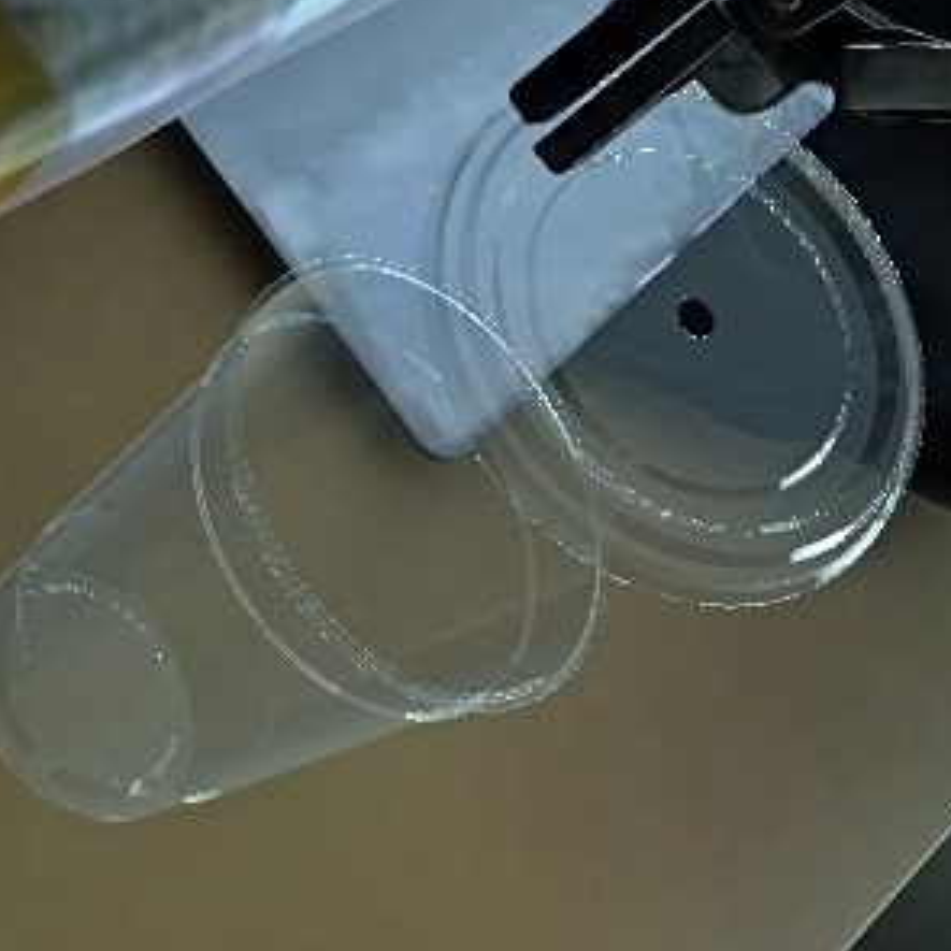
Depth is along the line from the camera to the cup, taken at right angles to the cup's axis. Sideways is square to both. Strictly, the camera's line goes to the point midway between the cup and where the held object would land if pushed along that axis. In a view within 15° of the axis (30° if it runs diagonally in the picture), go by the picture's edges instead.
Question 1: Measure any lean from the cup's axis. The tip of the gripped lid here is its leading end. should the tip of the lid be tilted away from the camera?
no
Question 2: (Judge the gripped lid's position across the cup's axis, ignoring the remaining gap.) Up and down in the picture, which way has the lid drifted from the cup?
Down
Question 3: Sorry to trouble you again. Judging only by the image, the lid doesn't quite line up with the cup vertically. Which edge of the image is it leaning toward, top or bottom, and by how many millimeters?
Bottom, 1.9 mm
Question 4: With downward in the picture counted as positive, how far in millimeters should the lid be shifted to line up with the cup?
-1.9 mm
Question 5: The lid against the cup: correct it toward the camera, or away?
away
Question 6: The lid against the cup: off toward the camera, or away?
toward the camera
